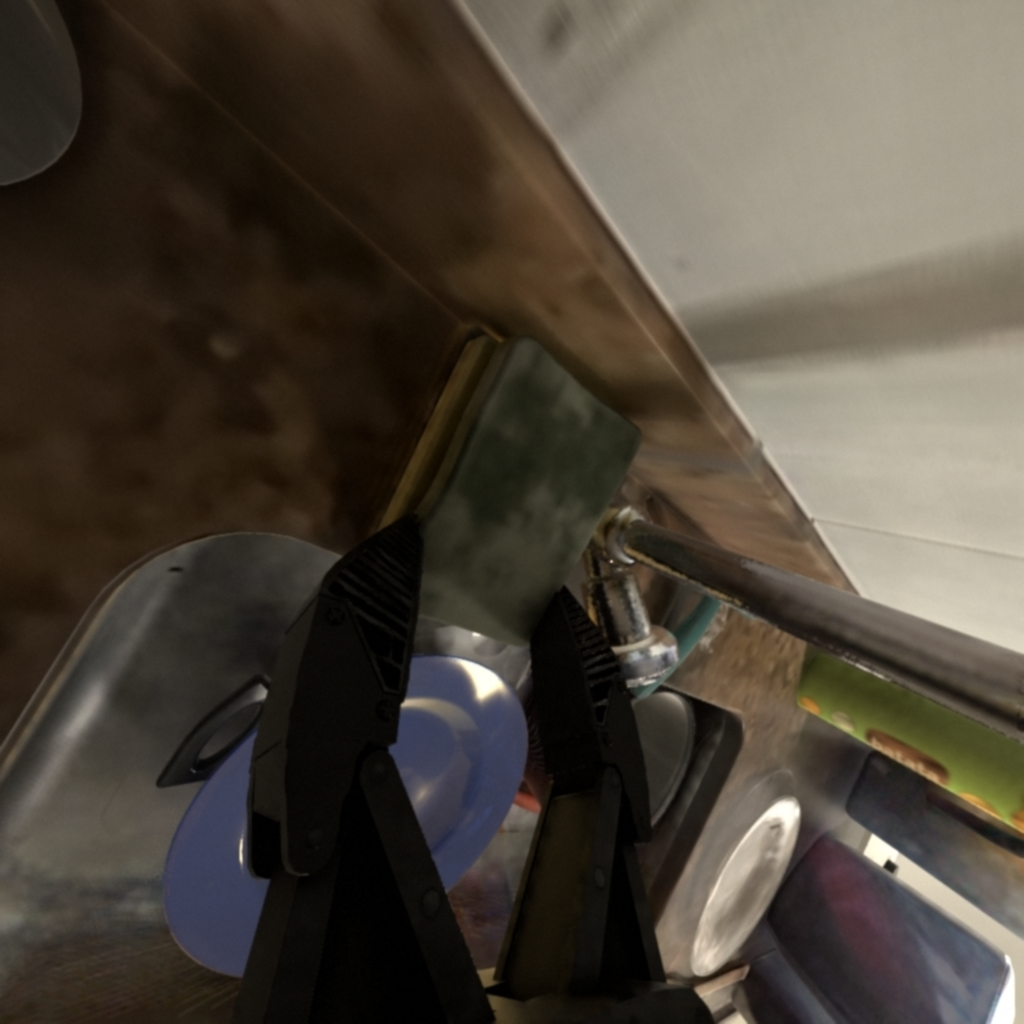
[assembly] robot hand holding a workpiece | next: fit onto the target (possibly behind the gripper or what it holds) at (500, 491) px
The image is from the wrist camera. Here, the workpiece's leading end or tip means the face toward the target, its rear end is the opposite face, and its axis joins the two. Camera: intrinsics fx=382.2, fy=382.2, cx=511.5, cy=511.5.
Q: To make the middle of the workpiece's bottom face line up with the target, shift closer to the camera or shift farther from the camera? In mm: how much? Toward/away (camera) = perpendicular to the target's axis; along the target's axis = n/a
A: 2.7 mm farther

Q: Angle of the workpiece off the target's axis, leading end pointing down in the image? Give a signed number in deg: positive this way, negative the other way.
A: -5.9

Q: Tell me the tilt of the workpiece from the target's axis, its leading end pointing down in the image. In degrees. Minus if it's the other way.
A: -5.9

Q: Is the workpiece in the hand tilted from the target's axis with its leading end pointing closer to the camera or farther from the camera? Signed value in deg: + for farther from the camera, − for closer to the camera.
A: +2.9

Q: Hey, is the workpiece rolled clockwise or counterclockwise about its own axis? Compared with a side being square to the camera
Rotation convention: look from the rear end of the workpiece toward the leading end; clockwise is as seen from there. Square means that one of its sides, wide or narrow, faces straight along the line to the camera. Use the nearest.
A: Counterclockwise

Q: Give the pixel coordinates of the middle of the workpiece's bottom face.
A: (506, 499)

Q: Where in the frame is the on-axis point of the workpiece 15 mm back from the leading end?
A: (522, 509)

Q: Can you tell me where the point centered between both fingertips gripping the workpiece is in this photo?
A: (482, 536)

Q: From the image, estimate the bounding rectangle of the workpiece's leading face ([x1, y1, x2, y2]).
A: [373, 337, 617, 624]

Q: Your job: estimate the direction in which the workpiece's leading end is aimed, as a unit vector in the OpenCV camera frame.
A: [-0.43, -0.29, 0.86]

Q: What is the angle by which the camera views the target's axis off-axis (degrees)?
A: 30.3

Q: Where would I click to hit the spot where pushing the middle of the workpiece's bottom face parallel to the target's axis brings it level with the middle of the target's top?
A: (493, 495)

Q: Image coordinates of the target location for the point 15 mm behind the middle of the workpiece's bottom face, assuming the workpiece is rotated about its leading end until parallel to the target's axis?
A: (525, 506)
